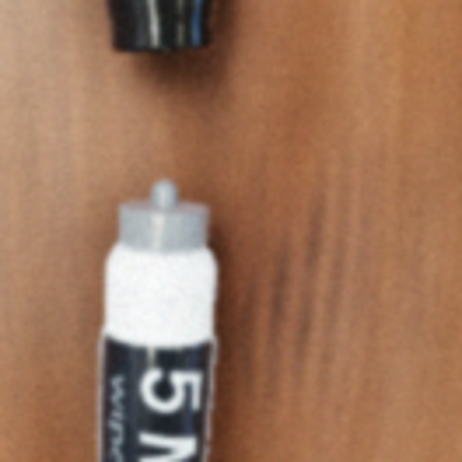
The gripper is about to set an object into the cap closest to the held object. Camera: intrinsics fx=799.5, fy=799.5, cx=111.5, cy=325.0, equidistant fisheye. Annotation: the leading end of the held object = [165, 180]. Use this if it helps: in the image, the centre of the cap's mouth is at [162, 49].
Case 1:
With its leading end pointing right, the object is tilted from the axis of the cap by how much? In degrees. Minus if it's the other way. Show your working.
Leading end at [165, 180]
30 mm back along its center line: [157, 372]
If it were straight, that would be at [170, 371]
The difference has a component of 13.6 px left
At about 6.39 px/mm, that's 13.6 / 6.39 = 2.1 mm
Its back end leans asin(2.1 / 30) = 4° that way, so its leading end points right
Final answer: 4
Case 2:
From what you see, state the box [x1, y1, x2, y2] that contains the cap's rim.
[115, 47, 209, 52]
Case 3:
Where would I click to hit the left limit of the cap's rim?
[115, 51]
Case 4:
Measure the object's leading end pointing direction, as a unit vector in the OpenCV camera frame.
[0.03, -0.95, -0.30]
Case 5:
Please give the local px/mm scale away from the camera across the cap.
0.2
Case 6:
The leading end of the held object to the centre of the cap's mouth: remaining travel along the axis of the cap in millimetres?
19.2 mm
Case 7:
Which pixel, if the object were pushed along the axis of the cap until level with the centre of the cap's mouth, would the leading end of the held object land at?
[160, 49]
